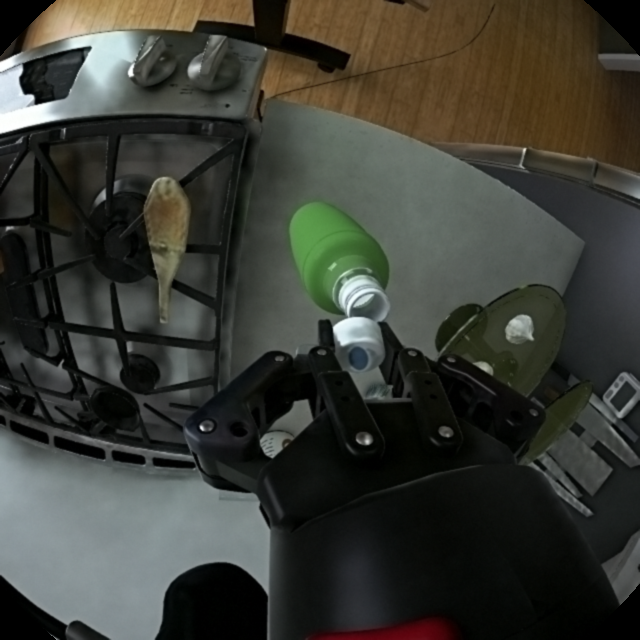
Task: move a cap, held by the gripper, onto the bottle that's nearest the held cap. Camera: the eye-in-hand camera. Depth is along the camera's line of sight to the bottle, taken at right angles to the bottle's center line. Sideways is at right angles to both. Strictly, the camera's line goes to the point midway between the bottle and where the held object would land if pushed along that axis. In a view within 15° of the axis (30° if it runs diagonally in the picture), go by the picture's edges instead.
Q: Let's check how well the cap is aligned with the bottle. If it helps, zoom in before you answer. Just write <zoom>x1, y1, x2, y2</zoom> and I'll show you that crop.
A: <zoom>290, 270, 430, 410</zoom>
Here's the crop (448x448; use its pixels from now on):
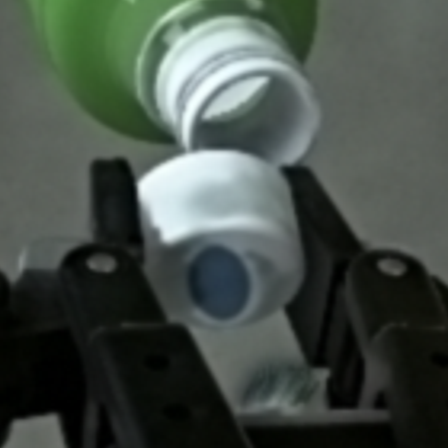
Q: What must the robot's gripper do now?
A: Swing the cap's back end 13 degrees right and 7 degrees closer to the camera, pivoting on its leading end. Move the cap 14.4 mm right and 5.3 mm closer to the camera. Then push it straight on.
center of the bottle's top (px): (256, 131)
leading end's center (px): (208, 210)
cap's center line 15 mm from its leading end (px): (218, 275)
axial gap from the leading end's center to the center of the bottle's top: 6.6 mm
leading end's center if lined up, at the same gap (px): (268, 150)
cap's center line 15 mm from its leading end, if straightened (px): (232, 261)
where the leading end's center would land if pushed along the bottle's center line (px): (199, 190)
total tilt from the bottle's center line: 14 degrees
